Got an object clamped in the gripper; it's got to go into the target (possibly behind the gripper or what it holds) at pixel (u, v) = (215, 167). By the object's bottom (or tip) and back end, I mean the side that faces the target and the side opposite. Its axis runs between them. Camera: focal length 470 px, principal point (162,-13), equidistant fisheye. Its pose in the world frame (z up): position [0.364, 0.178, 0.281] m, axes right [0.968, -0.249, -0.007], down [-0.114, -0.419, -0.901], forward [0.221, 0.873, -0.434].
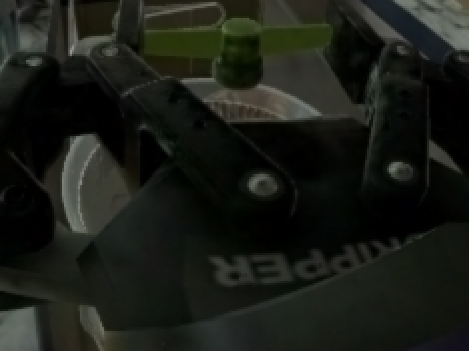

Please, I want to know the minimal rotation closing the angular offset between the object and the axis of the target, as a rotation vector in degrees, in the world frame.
[0, 0, 0]

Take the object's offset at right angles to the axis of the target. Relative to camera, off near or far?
Far

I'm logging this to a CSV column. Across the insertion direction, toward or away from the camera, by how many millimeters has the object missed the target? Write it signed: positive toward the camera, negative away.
-11.6

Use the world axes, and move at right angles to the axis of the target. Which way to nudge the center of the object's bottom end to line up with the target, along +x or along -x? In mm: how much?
-x, 9.2 mm

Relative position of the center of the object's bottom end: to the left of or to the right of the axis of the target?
Right

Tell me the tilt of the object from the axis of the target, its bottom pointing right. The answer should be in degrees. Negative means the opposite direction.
0

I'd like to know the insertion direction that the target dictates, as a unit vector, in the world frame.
[0.00, 0.00, -1.00]

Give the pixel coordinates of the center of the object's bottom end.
(237,78)

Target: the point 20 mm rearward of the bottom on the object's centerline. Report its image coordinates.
(241,30)

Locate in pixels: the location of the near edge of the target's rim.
(197,294)

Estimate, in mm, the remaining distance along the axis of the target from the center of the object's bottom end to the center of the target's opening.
34.6 mm

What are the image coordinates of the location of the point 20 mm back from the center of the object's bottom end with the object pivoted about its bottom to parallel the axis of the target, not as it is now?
(241,30)

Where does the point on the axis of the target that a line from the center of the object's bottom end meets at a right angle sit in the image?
(221,97)
